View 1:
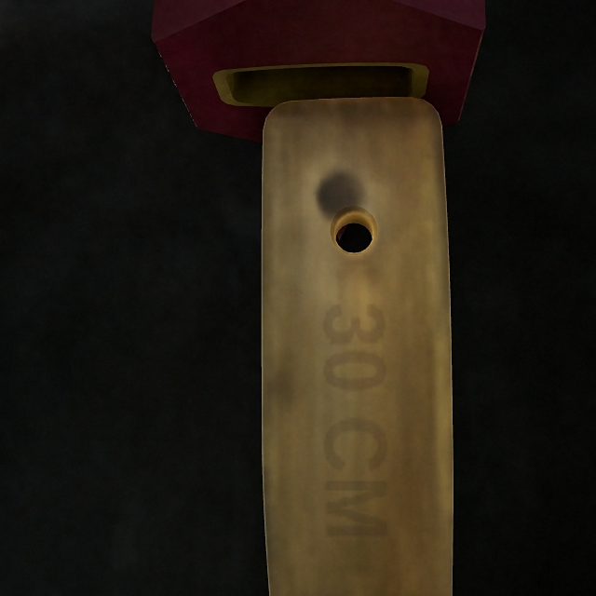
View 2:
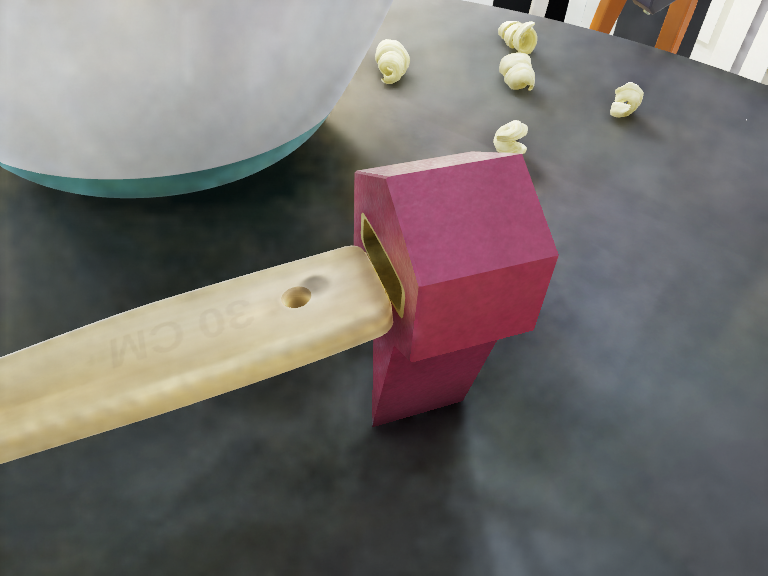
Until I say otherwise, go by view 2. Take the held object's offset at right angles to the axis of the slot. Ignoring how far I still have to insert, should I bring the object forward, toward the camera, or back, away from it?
I should bring it back.

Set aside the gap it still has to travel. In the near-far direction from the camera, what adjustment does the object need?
Move it farther from the camera.

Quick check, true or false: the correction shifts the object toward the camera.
False

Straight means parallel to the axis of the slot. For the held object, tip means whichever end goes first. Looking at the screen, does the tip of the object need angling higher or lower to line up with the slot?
Lower

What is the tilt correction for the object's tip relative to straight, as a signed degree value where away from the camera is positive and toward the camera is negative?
+4°

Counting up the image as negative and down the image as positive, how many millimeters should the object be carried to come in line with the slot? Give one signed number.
-4.6 mm

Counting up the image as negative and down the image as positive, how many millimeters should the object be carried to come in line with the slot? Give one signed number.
-4.6 mm

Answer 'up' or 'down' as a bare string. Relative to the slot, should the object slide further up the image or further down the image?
up
